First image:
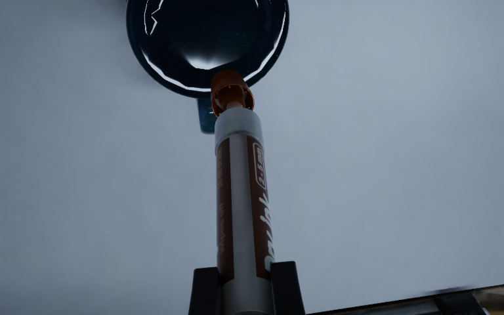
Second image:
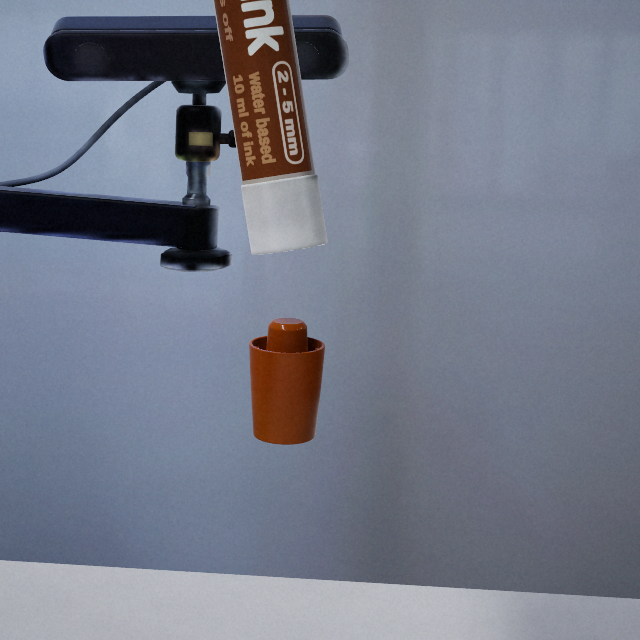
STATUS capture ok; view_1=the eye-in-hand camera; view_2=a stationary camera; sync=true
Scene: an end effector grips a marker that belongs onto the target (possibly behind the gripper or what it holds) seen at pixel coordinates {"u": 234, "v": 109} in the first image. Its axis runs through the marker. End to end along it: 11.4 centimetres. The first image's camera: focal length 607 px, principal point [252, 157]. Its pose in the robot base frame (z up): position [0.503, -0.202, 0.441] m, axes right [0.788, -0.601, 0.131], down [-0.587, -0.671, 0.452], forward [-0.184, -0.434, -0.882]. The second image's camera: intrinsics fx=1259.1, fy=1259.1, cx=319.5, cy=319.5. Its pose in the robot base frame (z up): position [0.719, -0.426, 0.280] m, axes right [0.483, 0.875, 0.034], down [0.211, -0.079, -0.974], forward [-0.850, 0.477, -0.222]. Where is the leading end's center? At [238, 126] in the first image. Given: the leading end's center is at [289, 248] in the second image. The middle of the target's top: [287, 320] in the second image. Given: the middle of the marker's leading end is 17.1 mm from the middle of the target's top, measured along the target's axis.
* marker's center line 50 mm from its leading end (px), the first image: [243, 218]
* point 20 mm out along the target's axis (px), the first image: [240, 129]
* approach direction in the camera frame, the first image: [-0.13, -0.45, 0.88]
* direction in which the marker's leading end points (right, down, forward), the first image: [-0.05, -0.62, 0.78]
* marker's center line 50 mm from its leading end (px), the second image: [256, 32]
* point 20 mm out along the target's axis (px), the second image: [290, 236]
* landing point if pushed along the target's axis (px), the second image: [287, 320]
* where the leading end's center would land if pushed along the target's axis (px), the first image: [233, 109]
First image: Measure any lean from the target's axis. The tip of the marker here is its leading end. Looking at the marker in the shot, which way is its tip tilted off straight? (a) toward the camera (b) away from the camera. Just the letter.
a
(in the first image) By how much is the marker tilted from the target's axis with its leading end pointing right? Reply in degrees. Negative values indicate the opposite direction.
7
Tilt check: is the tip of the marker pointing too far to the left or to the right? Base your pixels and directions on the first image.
right
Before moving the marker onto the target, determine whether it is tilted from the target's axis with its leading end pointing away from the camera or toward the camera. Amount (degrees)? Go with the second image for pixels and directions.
toward, 6 degrees
